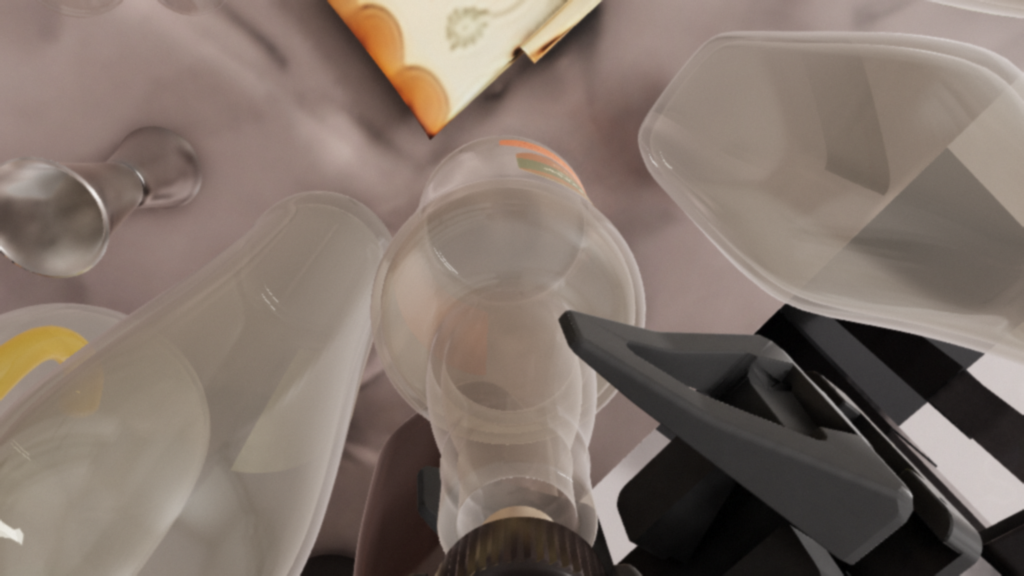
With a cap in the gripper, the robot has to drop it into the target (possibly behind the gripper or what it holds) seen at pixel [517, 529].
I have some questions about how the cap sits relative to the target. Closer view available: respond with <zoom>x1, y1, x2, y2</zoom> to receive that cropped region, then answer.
<zoom>390, 336, 630, 576</zoom>
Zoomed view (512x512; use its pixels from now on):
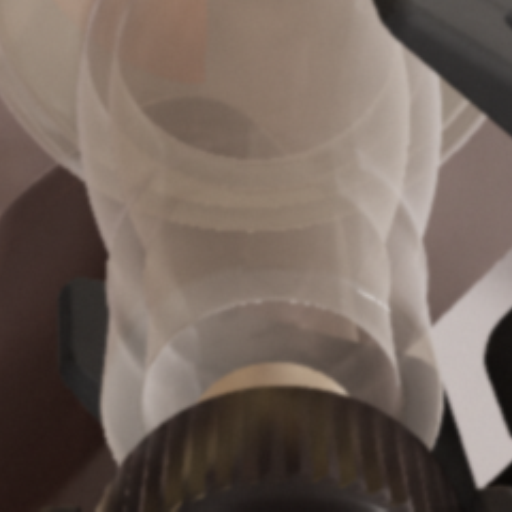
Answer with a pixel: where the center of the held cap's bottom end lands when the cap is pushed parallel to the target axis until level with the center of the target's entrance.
[272, 398]
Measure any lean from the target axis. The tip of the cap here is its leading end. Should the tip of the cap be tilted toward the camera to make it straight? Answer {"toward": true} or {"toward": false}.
{"toward": true}
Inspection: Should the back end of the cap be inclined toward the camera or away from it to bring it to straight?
The back end should be inclined 10° away from the camera.
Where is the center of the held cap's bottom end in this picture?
[274, 440]
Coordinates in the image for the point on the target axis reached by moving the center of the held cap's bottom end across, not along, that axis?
[274, 456]
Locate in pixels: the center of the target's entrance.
[272, 413]
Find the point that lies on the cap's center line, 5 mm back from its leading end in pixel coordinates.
[276, 475]
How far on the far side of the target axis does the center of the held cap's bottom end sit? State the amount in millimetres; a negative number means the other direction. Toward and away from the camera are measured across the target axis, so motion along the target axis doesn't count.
-1.6
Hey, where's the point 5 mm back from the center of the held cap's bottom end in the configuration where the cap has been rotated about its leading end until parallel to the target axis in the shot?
[276, 484]
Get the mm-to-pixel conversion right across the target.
11.5
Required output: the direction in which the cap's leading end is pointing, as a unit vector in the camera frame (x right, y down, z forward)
[-0.01, -0.20, 0.98]
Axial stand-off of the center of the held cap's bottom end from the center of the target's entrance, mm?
5.1 mm
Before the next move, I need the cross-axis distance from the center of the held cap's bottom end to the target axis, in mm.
1.6 mm
